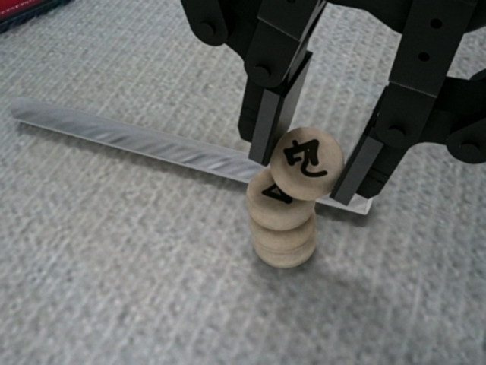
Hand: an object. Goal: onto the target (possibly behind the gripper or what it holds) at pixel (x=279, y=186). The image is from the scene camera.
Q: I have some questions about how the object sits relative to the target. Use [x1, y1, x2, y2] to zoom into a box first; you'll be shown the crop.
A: [220, 70, 390, 240]
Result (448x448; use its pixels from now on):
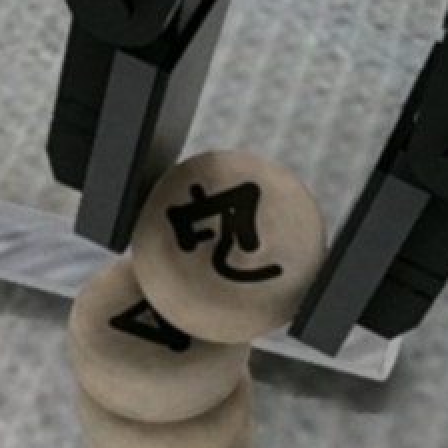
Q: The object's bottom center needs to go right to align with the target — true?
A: no
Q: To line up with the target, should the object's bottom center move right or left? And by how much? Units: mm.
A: 9 mm left
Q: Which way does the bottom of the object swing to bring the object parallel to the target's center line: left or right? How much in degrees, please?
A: 10° right
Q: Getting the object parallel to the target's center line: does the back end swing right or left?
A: left
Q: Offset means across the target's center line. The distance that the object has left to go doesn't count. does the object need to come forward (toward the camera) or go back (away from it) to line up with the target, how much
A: forward, 2 mm
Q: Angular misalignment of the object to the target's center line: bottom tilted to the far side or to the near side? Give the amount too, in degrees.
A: 20° to the far side
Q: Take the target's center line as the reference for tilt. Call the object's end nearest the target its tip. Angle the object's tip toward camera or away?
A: toward
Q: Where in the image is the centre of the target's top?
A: [157, 306]
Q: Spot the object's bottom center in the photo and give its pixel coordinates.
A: [221, 264]
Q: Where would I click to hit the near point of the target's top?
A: [158, 371]
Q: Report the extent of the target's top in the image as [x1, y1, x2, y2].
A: [71, 246, 244, 371]
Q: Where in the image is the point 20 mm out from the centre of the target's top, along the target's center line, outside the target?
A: [149, 195]
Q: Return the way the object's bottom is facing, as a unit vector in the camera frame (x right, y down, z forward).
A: [-0.07, 0.42, 0.91]
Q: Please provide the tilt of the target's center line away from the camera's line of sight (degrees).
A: 44
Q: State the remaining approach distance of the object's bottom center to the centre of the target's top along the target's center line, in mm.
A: 5 mm
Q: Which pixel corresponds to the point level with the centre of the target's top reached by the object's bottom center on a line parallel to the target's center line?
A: [222, 293]
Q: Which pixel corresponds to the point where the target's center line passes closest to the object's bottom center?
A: [155, 277]
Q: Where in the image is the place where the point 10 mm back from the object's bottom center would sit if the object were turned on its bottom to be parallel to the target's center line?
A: [220, 209]
